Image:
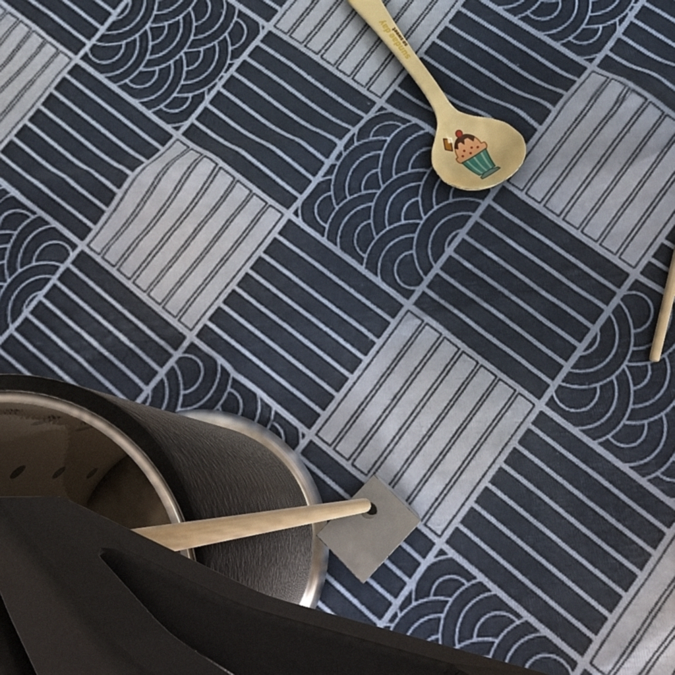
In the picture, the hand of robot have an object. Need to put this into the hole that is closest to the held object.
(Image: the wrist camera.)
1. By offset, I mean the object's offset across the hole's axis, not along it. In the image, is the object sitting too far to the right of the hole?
No
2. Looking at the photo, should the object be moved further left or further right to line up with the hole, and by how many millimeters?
Further right, 1 mm
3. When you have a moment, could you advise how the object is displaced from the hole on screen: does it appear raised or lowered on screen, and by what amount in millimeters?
Raised, 3 mm
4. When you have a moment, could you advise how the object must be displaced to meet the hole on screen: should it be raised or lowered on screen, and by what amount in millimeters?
Lowered, 3 mm
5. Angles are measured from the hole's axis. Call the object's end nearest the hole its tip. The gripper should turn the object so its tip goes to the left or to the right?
So the tip goes to the left.
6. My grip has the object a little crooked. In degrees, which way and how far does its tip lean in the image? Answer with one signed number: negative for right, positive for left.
-12°
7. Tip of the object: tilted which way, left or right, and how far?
12° to the right
